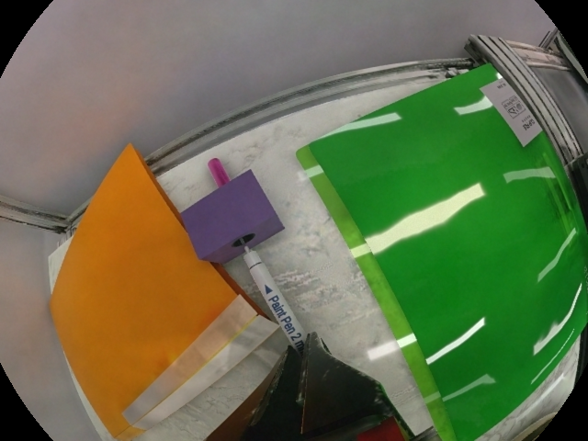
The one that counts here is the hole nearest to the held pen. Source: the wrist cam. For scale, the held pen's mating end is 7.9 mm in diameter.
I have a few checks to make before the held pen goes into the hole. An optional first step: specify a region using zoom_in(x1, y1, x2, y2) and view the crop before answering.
zoom_in(210, 220, 310, 320)
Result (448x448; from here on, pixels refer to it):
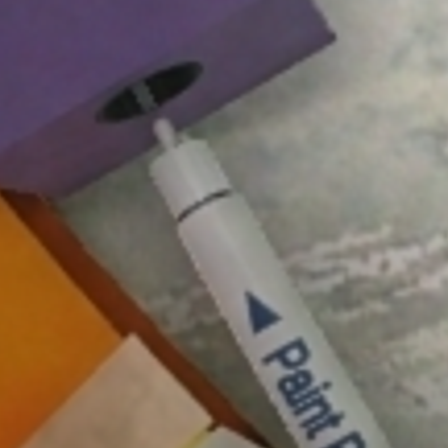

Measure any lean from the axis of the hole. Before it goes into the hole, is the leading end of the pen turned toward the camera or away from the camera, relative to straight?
away

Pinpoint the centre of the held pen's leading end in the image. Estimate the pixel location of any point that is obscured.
(158, 119)

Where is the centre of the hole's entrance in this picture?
(149, 94)

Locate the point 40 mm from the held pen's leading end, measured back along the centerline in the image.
(313, 395)

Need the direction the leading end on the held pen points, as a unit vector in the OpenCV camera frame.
[-0.51, -0.79, 0.34]

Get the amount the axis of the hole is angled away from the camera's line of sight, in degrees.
73.9°

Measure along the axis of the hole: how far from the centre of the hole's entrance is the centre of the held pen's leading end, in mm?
3.6 mm

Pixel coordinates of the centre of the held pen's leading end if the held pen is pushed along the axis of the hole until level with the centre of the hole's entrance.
(145, 95)
